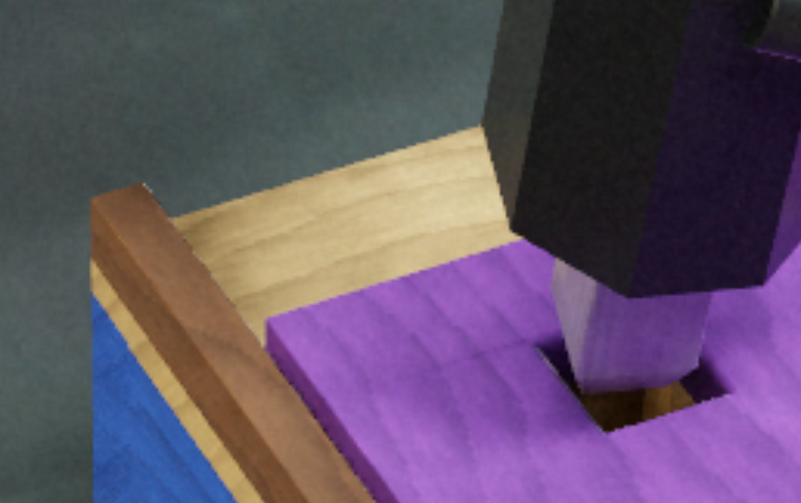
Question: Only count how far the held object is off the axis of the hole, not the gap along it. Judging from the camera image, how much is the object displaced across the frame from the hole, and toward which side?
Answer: 1.4 mm toward the left

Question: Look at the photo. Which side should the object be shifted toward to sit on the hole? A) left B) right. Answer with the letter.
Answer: B

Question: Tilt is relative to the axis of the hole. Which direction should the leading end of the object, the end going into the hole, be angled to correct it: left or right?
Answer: right

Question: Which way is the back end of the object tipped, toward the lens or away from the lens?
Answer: Toward the lens

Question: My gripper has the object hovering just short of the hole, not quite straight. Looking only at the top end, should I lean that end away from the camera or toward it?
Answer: Away from the camera.

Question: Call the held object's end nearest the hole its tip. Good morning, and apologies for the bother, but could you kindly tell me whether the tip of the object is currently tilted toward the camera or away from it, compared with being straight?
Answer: Away

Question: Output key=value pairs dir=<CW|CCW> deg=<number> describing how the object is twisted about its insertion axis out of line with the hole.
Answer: dir=CW deg=14.1

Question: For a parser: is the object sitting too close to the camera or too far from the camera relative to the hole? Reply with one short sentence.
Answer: It is too close to the camera.

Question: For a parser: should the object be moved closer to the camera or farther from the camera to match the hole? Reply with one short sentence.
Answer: It should be moved farther from the camera.
